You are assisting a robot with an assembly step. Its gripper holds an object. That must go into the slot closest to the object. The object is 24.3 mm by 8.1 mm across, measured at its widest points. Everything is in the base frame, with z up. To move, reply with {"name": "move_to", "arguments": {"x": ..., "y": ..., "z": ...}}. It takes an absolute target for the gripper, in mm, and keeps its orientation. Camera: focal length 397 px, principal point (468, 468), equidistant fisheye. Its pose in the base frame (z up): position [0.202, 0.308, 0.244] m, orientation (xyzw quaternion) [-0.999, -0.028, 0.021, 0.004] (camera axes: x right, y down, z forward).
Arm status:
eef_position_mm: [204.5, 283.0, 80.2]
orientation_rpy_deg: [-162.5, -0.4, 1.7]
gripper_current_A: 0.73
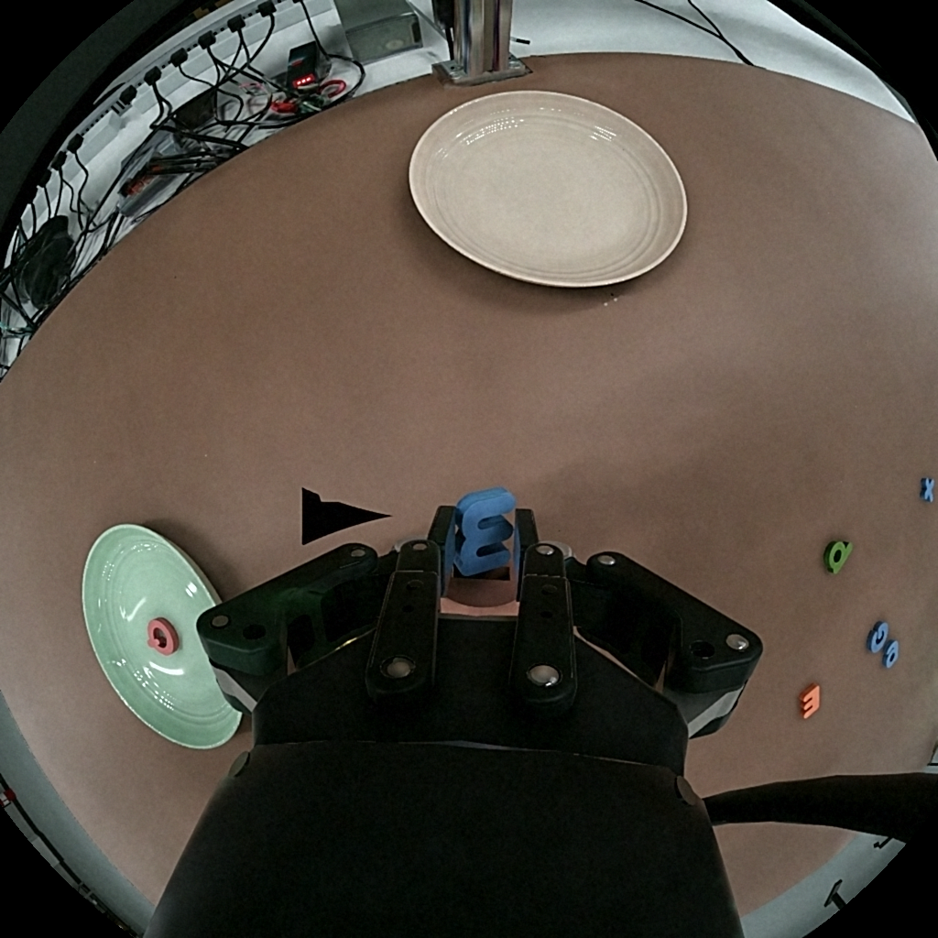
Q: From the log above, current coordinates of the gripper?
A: [204.5, 283.0, 80.2]
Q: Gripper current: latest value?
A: 0.73 A
